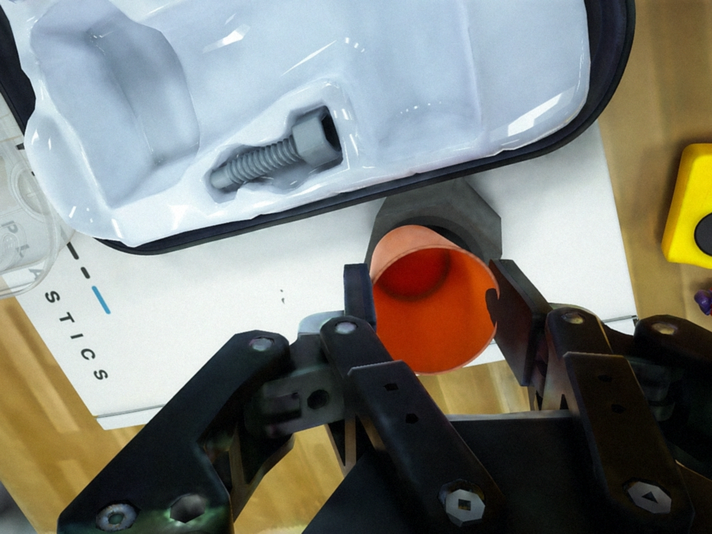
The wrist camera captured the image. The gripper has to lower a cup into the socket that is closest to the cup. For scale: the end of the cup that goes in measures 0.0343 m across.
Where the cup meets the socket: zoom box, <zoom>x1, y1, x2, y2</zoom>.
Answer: <zoom>290, 150, 550, 410</zoom>
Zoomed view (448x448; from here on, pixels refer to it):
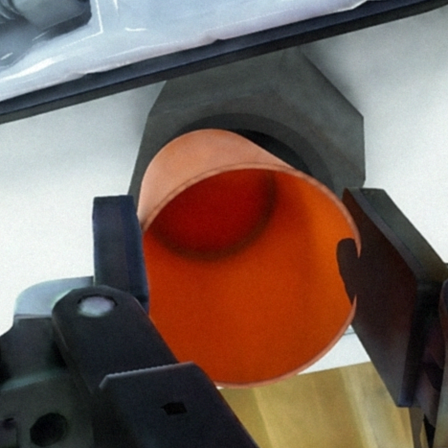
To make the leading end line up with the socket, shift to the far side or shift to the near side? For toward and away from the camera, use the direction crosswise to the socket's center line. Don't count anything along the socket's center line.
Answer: far side
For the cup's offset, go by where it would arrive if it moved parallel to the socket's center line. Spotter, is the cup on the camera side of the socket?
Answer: Yes
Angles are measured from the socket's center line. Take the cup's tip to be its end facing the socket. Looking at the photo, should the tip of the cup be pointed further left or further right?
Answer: It should be pointed further right.
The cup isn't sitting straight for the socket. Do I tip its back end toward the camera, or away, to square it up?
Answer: Away
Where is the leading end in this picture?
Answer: (207, 194)
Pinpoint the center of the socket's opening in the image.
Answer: (237, 203)
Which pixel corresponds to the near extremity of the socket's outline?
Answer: (258, 131)
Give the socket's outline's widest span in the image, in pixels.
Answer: 161 px
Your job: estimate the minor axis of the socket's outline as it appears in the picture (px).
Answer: 143 px
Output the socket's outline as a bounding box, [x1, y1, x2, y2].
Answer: [158, 128, 318, 273]
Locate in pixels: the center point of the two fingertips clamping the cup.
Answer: (232, 239)
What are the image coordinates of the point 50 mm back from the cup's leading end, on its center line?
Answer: (247, 275)
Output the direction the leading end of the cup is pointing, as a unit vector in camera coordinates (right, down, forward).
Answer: [-0.04, -0.29, 0.96]
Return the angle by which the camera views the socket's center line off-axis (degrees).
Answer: 25.9°
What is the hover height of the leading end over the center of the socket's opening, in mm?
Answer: 6.8 mm
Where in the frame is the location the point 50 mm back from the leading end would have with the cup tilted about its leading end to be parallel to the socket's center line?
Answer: (169, 312)
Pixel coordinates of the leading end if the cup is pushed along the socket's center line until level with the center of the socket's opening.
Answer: (211, 181)
